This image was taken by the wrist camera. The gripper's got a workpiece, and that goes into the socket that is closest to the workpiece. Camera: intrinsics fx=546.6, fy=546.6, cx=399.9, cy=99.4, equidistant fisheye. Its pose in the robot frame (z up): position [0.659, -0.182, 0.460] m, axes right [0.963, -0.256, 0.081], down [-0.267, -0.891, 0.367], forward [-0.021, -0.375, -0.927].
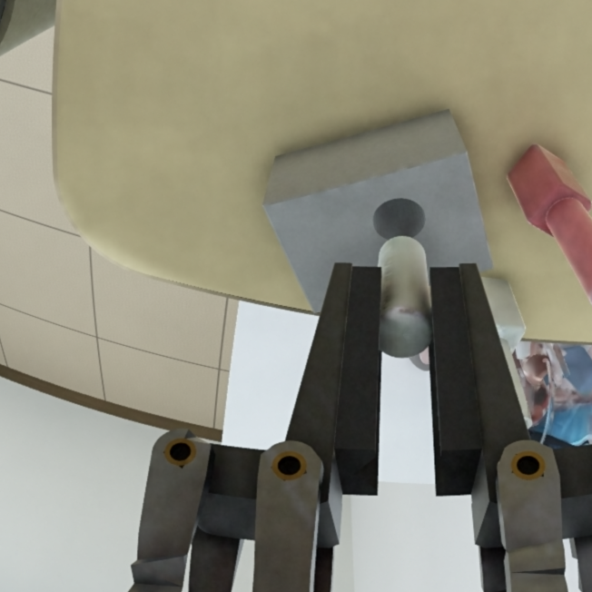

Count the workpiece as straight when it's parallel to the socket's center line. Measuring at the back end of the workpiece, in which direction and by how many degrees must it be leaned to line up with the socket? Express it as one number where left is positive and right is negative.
-2°
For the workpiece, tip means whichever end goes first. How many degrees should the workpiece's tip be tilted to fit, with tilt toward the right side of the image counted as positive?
-2°
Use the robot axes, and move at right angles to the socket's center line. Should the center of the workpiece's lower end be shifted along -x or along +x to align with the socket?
+x
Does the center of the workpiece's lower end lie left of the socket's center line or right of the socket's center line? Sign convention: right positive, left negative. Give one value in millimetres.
-0.6
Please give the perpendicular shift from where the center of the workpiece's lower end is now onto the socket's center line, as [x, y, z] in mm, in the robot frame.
[0.7, 0.6, 0.0]
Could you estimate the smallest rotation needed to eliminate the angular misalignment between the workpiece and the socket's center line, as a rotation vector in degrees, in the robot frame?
[15, 0, 0]
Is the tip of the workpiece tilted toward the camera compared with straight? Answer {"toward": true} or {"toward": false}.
{"toward": false}
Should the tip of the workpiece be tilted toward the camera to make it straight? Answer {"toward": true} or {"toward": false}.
{"toward": true}
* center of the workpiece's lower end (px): (402, 255)
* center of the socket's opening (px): (399, 220)
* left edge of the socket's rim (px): (372, 223)
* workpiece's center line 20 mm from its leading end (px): (403, 283)
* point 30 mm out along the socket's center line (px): (407, 274)
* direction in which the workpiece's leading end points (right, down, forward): [-0.02, -0.13, 0.99]
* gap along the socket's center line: 19.4 mm
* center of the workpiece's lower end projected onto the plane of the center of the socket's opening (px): (397, 221)
